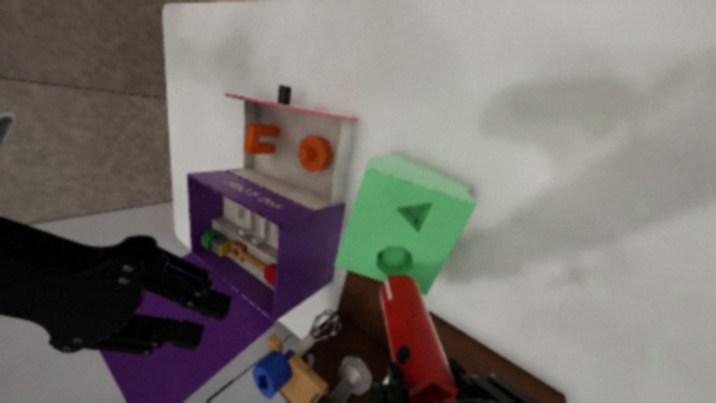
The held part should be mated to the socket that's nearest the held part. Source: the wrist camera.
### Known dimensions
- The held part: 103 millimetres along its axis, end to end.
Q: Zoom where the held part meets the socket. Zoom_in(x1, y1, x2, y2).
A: zoom_in(290, 193, 500, 403)
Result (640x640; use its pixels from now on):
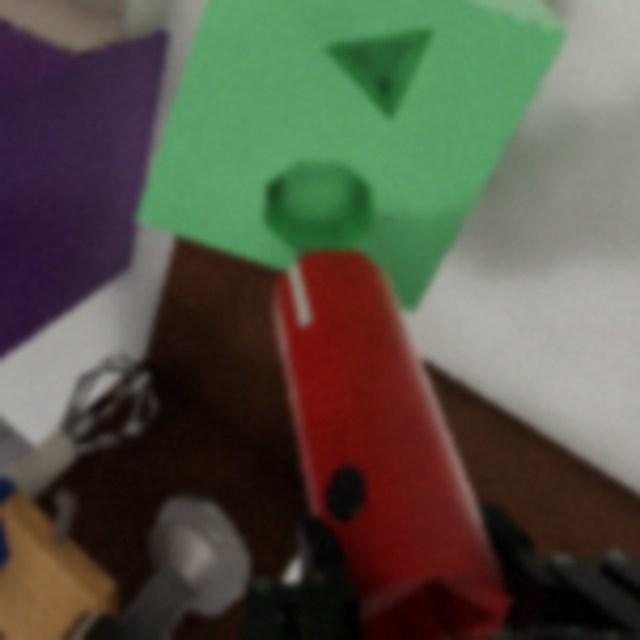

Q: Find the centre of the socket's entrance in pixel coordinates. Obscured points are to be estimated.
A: [318, 208]

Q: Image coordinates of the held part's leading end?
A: [319, 257]

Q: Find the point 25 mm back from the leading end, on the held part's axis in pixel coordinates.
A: [337, 318]

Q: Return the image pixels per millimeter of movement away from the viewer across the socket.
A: 2.5

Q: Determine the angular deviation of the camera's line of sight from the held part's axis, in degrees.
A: 45

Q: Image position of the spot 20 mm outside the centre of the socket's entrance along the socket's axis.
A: [319, 248]

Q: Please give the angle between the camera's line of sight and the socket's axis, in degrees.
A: 36

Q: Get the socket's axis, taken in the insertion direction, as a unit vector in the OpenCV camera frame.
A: [0.12, -0.39, 0.91]

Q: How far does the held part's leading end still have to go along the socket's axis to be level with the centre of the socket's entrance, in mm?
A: 11.6 mm

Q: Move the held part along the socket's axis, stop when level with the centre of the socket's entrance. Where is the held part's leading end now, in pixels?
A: [319, 234]

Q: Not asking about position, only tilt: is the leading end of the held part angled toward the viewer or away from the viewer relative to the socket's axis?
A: Toward

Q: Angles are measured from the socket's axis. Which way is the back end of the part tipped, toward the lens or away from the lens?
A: Away from the lens

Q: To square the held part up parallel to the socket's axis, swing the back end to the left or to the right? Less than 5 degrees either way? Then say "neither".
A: Left

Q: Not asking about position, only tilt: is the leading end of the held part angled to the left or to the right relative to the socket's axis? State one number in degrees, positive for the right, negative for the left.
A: -11

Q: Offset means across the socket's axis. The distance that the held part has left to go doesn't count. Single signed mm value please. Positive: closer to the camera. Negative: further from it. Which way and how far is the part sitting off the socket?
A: -10.3
